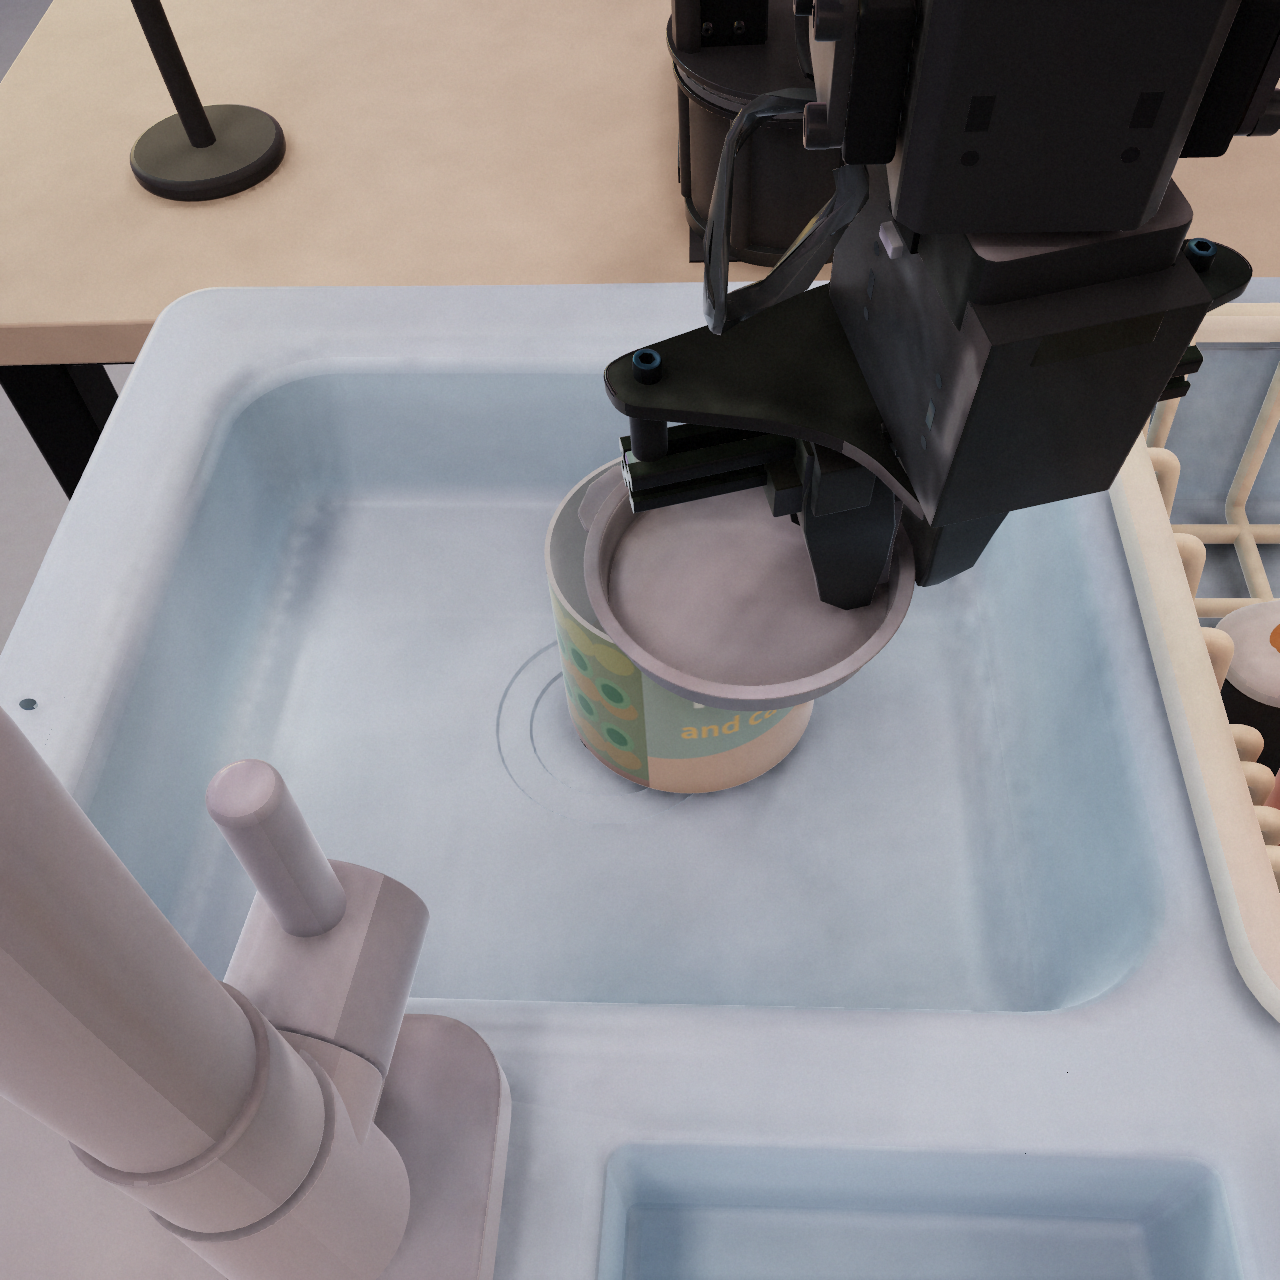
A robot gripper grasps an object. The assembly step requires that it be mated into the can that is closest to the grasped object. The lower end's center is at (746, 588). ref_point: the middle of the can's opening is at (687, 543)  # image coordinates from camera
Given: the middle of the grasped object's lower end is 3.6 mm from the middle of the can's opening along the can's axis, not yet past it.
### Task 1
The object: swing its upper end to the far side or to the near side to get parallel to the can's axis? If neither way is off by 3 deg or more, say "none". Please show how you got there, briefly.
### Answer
If it were straight, the object would be seen about 40° from end-on
It's seen about 36° from end-on
Its upper end leans 40 - 36 = 4° to the near side, so its lower end points to the far side
So: Far side

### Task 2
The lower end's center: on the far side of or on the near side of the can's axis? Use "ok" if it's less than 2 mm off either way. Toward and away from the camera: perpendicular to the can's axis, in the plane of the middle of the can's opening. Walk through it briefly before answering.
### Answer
Lower end at (746, 588), can at (687, 543)
Gap along the axis ≈ 3.6 mm
Pushed straight in, it lands at (746, 599)
Its miss has a component of 55.9 px to the near side
Scale that way ≈ 3.53 px/mm
Offset = 55.9 / 3.53 = 15.8 mm
So: Near side

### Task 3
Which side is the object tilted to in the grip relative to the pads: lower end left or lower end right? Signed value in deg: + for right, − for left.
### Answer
-1
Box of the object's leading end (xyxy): [605, 481, 890, 711]
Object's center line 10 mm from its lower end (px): (748, 559)
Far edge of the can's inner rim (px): (690, 446)
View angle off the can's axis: 42 deg
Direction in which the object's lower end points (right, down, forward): [0.04, 0.55, 0.83]
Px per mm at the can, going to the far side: 3.4
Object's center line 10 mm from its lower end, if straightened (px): (748, 556)
